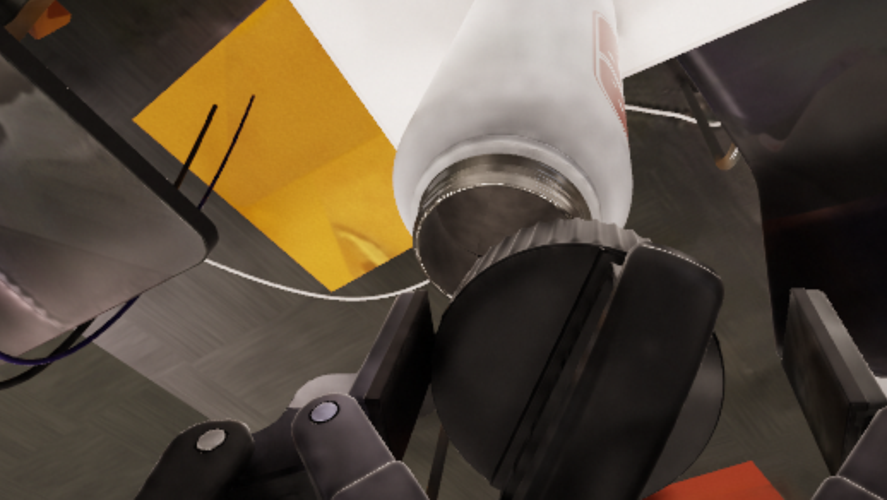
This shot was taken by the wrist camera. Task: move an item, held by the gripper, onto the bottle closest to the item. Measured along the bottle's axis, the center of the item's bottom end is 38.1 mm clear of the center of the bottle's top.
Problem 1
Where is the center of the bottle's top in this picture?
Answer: [500, 255]

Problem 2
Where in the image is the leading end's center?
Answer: [575, 339]

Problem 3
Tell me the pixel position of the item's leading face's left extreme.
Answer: [451, 322]

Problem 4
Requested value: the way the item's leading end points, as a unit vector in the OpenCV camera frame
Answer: [0.10, -0.21, 0.97]

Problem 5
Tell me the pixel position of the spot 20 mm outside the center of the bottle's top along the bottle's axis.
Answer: [491, 298]

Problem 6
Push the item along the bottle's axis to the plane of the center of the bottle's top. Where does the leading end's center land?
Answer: [578, 248]

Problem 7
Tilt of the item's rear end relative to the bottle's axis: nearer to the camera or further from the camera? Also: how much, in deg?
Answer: Nearer, 22°

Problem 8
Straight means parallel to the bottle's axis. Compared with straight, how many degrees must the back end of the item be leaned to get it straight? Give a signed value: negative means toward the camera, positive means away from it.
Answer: +22°

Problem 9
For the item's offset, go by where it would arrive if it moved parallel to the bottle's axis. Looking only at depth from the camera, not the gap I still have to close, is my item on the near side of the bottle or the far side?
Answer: It's on the near side.

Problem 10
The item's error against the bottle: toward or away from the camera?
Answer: Toward

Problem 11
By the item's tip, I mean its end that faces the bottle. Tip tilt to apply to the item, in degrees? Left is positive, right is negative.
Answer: +3°

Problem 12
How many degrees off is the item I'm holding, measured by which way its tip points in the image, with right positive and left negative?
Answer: 3°

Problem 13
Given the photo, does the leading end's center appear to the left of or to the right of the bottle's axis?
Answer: Right

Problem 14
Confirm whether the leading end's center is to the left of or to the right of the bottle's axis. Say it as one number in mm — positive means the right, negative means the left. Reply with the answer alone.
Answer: 25.0
